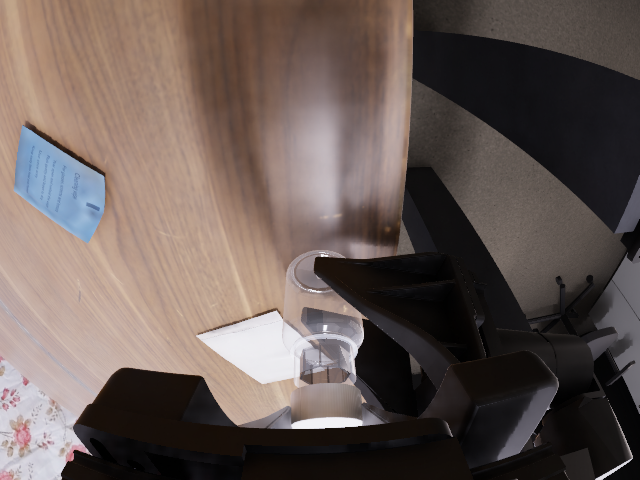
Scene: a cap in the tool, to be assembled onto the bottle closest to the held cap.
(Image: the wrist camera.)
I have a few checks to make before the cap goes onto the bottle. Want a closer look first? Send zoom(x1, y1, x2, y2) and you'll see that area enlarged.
zoom(260, 330, 370, 440)
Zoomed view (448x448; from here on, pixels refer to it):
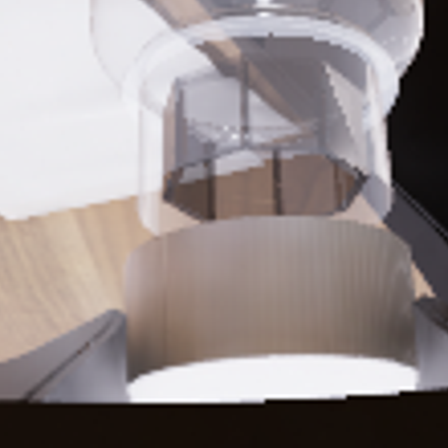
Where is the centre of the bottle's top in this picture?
(263, 190)
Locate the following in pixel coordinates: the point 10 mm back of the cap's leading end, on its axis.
(271, 337)
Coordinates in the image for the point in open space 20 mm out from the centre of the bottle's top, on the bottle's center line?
(268, 336)
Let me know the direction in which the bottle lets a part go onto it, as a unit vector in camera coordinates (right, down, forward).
[-0.02, -0.62, 0.78]
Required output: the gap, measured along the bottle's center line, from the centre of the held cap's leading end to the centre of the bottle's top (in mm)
6.4
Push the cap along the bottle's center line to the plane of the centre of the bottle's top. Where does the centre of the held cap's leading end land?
(266, 222)
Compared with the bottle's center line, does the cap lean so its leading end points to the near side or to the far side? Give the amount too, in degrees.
3° to the near side
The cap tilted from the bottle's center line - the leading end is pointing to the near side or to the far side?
Near side
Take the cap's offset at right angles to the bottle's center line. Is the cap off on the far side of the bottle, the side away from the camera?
Yes
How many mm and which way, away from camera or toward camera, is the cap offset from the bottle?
10.1 mm away from the camera.
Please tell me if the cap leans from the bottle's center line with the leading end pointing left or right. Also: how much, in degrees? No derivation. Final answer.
0°
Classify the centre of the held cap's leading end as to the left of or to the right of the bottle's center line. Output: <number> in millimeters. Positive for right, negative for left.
0.2
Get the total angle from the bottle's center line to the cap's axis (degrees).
3
